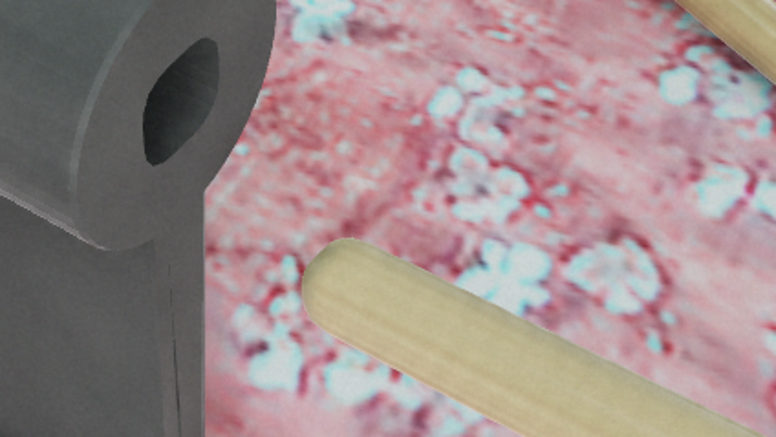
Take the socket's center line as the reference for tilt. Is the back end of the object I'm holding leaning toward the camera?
Yes.

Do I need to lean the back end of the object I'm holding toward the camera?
No.

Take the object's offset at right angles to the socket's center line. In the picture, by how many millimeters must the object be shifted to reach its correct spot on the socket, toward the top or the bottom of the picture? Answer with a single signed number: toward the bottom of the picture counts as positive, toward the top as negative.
-7 mm
